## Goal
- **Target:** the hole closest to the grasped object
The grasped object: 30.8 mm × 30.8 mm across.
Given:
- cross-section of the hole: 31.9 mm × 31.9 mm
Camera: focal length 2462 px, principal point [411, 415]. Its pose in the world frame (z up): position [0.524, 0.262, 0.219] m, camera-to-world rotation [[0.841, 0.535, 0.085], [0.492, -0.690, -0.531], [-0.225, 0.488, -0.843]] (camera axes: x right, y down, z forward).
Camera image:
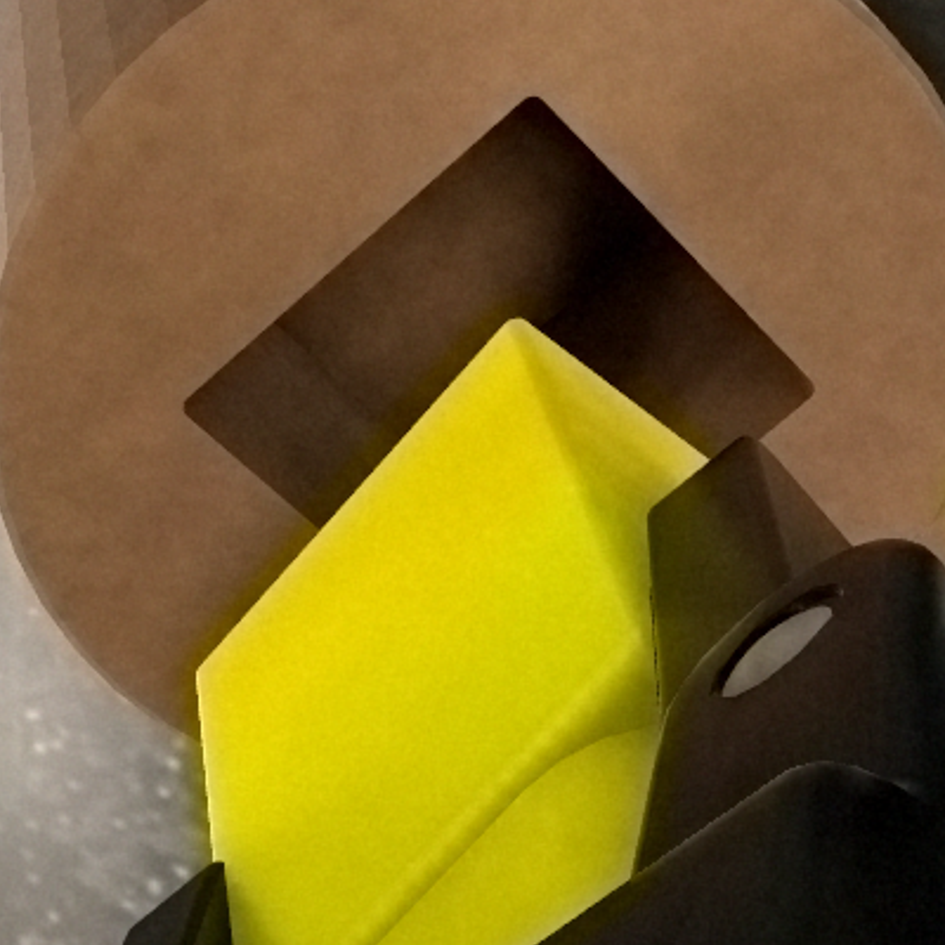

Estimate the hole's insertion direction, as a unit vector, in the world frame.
[-0.33, -0.20, -0.92]
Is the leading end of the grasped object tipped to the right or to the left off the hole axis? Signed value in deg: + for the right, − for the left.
1
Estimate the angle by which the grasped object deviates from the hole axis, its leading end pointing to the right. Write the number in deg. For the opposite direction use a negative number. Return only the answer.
1
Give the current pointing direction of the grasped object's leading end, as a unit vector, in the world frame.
[-0.25, -0.25, -0.93]
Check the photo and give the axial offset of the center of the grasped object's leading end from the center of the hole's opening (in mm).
19.4 mm
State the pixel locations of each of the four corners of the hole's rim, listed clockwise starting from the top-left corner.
[176, 407], [533, 90], [820, 389], [481, 669]
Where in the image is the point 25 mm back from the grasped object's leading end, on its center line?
[614, 860]
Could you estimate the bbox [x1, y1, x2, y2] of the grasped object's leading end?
[190, 310, 872, 909]
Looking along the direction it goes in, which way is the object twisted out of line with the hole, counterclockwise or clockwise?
It's twisted 7° counterclockwise out of line.
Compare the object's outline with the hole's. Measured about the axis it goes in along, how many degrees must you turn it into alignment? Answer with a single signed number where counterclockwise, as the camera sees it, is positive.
-7 degrees
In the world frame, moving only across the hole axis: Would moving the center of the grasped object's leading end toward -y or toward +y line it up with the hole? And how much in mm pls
+y, 5.8 mm
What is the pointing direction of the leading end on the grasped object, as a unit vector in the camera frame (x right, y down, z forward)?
[-0.13, -0.42, 0.90]
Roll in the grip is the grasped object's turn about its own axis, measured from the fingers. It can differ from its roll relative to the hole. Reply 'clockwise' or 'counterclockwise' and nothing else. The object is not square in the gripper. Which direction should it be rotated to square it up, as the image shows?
clockwise
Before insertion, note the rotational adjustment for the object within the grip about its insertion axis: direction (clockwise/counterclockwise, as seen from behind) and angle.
Clockwise, 9°
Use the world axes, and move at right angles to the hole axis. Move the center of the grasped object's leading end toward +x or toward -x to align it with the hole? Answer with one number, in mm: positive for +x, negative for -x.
-1.3
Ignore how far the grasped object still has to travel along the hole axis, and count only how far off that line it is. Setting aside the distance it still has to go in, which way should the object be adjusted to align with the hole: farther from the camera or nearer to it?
Nearer
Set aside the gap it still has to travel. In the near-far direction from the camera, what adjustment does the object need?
Move it nearer the camera.
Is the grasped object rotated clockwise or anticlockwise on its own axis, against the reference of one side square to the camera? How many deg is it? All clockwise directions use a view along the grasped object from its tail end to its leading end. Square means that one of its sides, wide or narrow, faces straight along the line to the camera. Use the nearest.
anticlockwise, 32 degrees
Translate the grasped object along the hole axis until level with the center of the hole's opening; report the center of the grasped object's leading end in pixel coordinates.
[477, 471]
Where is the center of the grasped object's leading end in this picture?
[535, 628]
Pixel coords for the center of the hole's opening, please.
[505, 398]
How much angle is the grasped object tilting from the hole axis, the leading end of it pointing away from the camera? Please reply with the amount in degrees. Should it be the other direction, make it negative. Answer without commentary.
5
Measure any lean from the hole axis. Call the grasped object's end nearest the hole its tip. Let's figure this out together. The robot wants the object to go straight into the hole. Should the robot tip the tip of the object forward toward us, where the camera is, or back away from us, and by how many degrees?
Forward toward us, 5 degrees.
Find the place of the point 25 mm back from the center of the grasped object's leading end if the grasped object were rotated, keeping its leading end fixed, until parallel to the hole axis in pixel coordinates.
[631, 887]
